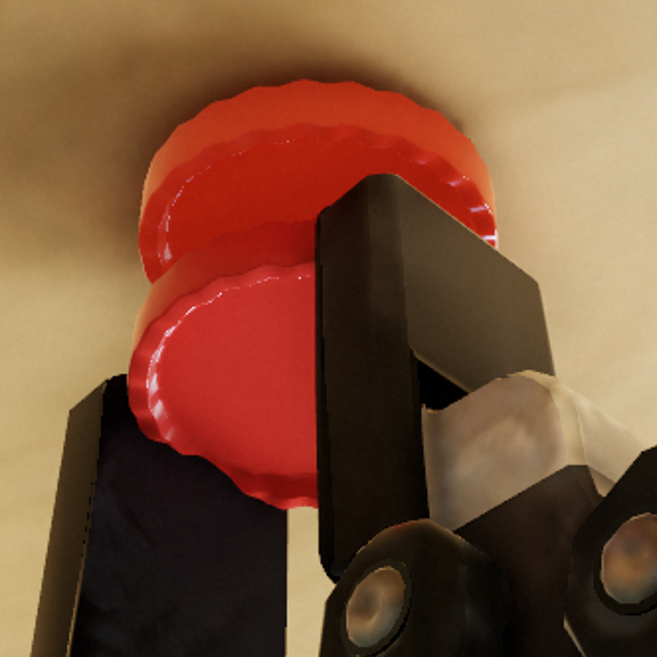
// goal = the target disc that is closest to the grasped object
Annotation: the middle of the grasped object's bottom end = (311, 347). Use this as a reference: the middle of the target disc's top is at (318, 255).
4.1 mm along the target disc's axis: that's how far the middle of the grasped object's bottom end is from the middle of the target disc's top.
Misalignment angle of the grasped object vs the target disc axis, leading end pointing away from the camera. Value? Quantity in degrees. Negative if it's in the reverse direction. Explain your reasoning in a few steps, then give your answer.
Leading end at (311, 347)
10 mm back along its center line: (309, 432)
If it were straight, that would be at (309, 440)
The difference has a component of 7.0 px toward the camera
At about 6.67 px/mm, that's 7.0 / 6.67 = 1.0 mm
Its tail end leans asin(1.0 / 10) = 6° that way, so its leading end points away from the camera
Answer: 6
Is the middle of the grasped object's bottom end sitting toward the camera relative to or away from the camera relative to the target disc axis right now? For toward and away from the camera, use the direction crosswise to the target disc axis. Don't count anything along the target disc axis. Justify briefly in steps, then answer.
Leading end at (311, 347), target disc at (318, 255)
Gap along the axis ≈ 4.1 mm
Pushed straight on, it lands at (311, 312)
Its miss has a component of 56.6 px away from the camera
Scale that way ≈ 7.12 px/mm
Offset = 56.6 / 7.12 = 7.9 mm
Answer: Away
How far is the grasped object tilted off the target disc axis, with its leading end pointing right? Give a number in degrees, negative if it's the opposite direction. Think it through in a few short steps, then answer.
Leading end at (311, 347)
10 mm back along its center line: (309, 432)
If it were straight, that would be at (309, 440)
The difference has a component of 0.3 px left
At about 11.69 px/mm, that's 0.3 / 11.69 = 0.0 mm
Its tail end leans asin(0.0 / 10) = 0° that way
Answer: 0
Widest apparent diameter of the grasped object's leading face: 352 px
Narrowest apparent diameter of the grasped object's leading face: 244 px
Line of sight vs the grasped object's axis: 46 deg
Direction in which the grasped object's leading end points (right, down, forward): [-0.01, -0.65, 0.76]
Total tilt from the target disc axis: 6 deg
